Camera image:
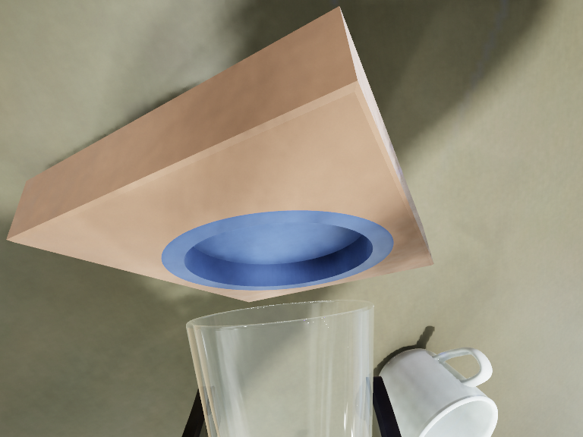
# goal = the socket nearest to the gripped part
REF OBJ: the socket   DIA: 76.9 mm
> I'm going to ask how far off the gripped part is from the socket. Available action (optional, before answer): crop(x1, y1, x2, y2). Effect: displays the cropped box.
crop(90, 127, 400, 437)
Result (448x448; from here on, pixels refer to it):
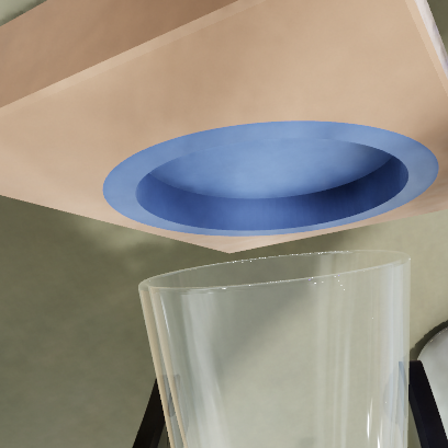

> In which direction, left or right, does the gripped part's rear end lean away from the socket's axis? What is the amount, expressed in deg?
right, 1°

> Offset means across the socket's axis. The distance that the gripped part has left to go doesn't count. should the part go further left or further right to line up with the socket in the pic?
further right

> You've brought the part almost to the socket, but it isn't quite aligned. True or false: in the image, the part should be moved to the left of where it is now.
False

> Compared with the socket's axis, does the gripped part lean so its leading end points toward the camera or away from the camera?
toward

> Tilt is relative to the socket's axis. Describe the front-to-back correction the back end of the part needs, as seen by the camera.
Leaning toward the camera

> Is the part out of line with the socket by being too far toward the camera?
No

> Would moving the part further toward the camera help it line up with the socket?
Yes

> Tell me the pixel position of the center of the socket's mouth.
(274, 195)

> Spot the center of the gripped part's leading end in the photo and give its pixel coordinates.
(276, 265)

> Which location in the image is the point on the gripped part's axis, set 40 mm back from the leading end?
(289, 415)

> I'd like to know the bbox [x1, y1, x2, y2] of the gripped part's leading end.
[138, 249, 410, 288]

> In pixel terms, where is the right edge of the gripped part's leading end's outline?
(404, 251)

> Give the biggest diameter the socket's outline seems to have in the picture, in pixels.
274 px

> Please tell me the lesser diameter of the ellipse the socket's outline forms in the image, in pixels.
91 px

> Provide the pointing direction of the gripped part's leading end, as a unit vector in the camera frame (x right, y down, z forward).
[-0.10, -0.98, 0.19]

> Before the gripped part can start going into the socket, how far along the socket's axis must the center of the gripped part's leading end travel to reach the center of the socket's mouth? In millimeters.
18 mm

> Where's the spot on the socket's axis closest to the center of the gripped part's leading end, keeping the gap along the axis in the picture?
(278, 259)

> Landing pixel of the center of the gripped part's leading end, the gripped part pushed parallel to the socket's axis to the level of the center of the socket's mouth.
(272, 205)

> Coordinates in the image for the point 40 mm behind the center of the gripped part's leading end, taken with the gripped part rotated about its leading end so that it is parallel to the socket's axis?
(286, 427)

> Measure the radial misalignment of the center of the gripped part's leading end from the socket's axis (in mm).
9 mm
